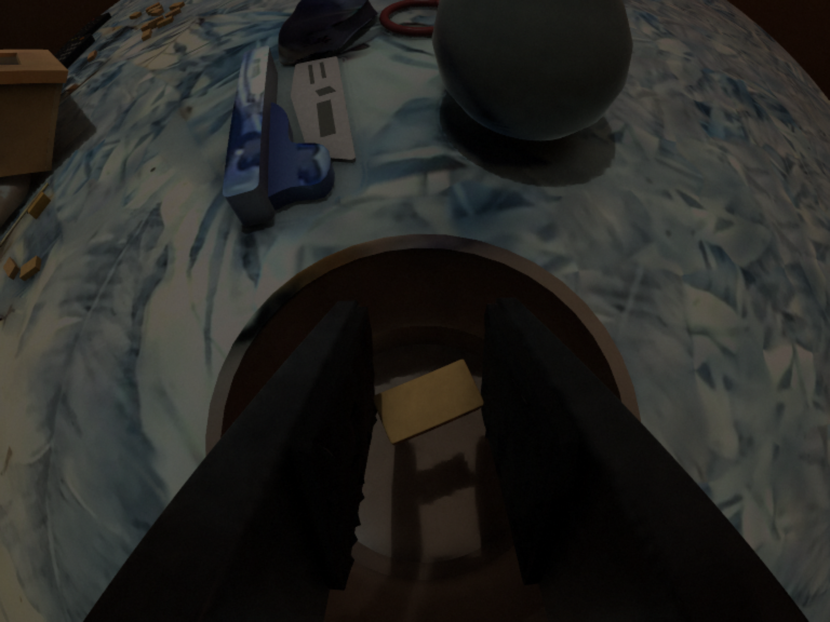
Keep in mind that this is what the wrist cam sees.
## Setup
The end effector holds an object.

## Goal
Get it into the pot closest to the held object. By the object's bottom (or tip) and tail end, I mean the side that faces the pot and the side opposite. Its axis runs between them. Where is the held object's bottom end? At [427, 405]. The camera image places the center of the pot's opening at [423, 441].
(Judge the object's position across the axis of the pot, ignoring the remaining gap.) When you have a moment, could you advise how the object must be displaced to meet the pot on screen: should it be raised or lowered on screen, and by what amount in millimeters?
Lowered, 7 mm
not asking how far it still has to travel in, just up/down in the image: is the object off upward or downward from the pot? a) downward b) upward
b
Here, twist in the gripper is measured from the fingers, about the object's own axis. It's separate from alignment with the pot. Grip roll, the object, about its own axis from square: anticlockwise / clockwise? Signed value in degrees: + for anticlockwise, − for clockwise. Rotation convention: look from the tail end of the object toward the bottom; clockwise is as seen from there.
22
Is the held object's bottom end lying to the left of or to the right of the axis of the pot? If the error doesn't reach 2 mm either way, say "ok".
ok
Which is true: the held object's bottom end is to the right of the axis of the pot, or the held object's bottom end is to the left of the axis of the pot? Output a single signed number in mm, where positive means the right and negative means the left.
1
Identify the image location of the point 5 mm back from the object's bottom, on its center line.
[428, 401]
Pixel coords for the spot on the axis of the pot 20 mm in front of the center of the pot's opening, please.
[421, 432]
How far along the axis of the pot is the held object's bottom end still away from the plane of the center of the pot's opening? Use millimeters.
Can't tell exactly from nearly end-on: about 0 to 4 mm. A look from the side would help.
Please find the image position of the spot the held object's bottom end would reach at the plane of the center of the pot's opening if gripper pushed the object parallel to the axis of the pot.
[427, 405]
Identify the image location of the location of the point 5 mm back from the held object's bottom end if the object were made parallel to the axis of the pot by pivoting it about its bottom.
[428, 401]
